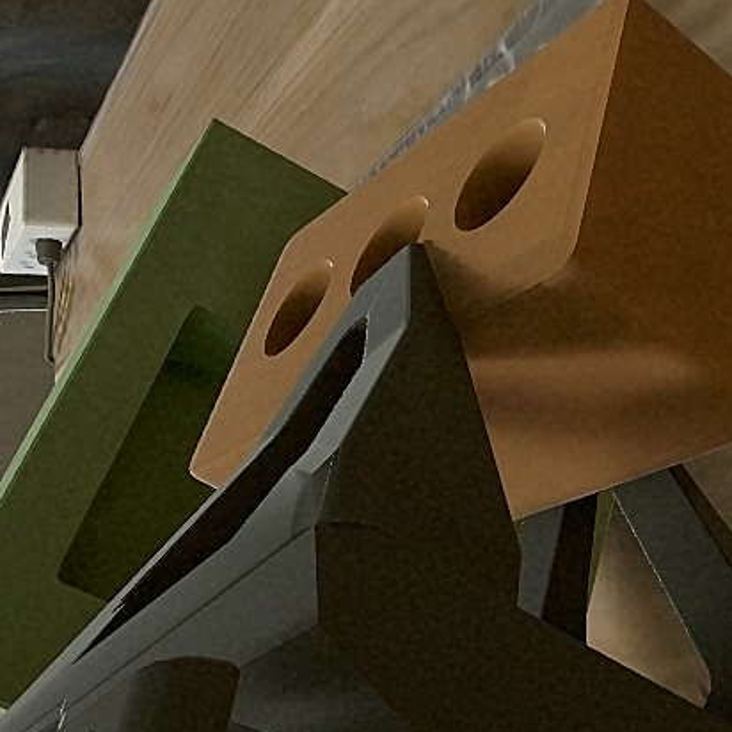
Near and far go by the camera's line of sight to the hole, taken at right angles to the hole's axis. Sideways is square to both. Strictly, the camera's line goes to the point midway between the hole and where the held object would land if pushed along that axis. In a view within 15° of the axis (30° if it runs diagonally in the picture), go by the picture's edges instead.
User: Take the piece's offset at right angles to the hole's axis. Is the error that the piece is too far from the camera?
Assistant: Yes
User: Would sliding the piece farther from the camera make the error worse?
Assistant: Yes
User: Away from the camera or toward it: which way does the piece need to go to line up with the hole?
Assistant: toward
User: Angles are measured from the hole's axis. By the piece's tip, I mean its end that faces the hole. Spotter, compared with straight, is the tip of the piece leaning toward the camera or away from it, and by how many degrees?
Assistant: Toward the camera, 11°
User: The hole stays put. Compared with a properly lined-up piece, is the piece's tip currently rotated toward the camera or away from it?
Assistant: The tip is rotated 11° toward the camera.
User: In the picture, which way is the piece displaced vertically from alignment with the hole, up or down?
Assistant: Up
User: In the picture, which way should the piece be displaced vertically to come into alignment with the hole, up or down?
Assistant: Down
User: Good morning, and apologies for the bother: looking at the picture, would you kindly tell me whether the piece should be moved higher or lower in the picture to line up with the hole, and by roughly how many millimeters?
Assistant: Lower, by 4 mm
